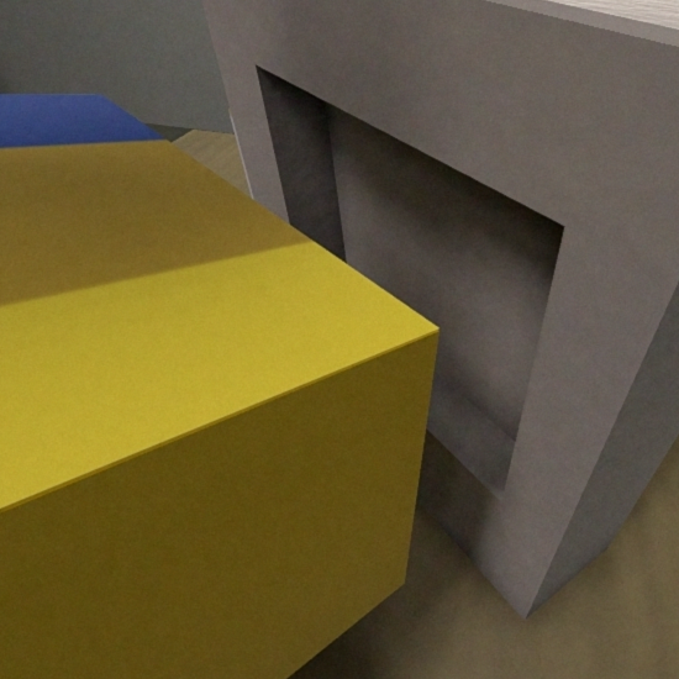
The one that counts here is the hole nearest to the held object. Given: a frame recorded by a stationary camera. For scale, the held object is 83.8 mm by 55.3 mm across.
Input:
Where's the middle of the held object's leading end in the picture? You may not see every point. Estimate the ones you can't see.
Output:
(260, 351)
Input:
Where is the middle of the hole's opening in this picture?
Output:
(381, 288)
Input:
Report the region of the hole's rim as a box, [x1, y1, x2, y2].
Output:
[255, 64, 564, 502]
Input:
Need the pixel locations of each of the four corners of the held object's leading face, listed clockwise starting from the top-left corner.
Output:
(101, 94), (439, 328), (404, 583), (189, 360)
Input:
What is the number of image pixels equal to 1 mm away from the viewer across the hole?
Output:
2.1
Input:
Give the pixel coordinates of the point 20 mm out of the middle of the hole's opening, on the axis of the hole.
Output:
(289, 318)
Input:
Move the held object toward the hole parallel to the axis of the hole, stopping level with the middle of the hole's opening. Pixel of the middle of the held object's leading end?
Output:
(389, 305)
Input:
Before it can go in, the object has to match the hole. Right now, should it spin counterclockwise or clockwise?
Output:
counterclockwise
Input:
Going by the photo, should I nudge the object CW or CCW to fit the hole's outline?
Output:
Nudge it 2° CCW.
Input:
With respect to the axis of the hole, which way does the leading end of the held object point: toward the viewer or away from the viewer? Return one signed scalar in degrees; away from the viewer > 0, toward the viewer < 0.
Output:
9
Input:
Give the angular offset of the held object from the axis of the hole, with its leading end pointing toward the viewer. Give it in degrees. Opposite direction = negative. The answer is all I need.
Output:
-9
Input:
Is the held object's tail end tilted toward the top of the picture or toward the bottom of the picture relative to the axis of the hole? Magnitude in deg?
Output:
1° up
